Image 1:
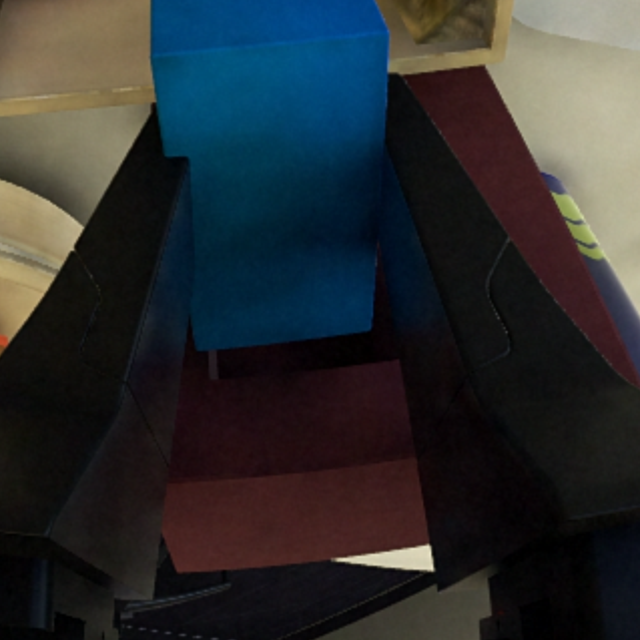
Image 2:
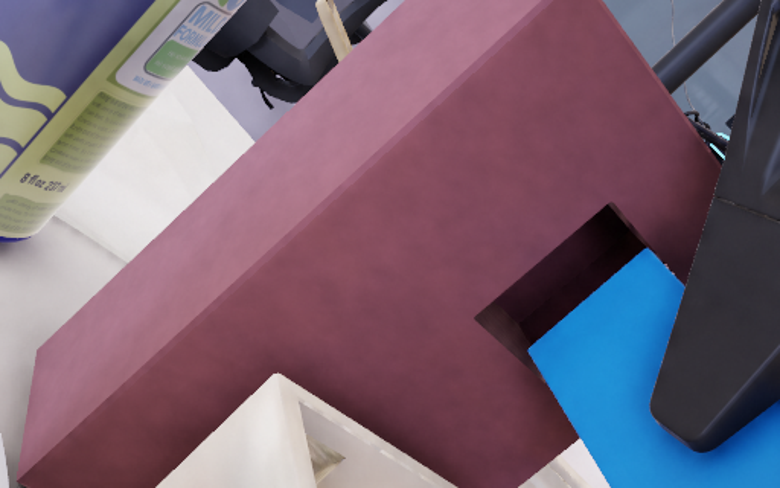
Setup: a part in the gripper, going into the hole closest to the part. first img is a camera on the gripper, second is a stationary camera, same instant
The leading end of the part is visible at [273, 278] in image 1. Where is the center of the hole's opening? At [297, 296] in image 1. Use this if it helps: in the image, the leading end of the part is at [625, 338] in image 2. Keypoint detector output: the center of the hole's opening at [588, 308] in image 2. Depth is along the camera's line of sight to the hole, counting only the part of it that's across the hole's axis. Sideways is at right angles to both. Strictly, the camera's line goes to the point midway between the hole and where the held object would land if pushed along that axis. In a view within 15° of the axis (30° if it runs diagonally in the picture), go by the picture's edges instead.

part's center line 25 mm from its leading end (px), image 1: [268, 174]
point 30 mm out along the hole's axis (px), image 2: [662, 407]
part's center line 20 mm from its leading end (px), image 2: [678, 405]
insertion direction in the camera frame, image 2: [-0.23, -0.50, 0.84]
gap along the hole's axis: 0.008 m
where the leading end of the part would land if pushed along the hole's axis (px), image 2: [607, 314]
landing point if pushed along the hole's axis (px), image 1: [275, 307]
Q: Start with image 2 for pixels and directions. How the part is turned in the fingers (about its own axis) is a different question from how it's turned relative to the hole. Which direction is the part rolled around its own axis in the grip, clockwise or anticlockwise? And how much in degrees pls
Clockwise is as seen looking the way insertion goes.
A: 6° anticlockwise
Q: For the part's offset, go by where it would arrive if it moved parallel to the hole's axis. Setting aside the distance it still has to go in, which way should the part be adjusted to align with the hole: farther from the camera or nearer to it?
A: Nearer
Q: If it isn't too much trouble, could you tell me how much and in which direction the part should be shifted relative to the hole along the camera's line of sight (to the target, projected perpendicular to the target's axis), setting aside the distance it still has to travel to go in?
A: 4 mm toward the camera
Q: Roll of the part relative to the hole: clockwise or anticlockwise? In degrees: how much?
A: 1° anticlockwise
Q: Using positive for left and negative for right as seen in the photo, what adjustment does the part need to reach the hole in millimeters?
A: +2 mm
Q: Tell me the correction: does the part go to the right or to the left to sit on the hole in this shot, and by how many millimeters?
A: To the left, 2 millimeters
